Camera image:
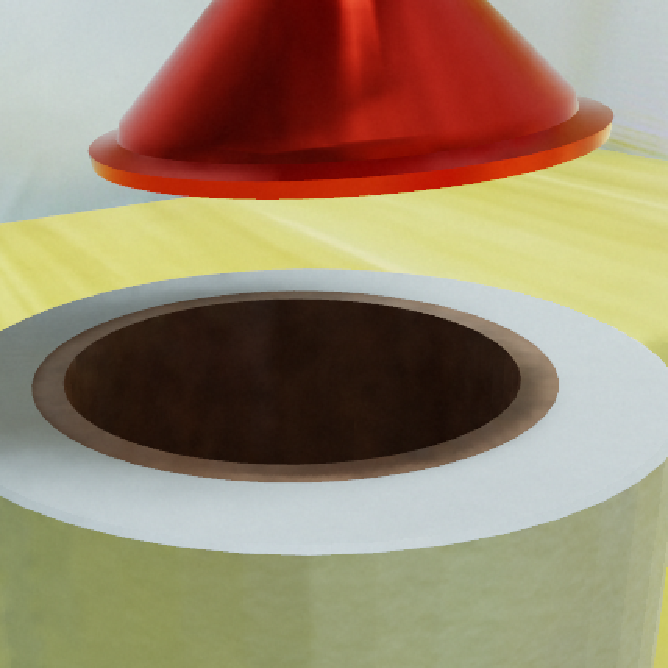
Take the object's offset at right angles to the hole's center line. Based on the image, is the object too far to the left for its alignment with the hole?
No
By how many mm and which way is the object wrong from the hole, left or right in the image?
7.3 mm right
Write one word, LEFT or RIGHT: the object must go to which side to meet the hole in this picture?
LEFT
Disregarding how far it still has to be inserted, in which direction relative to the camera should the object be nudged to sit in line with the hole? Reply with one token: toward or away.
away
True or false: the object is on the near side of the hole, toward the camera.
True
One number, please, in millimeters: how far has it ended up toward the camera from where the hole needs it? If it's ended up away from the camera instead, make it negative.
+6.3 mm
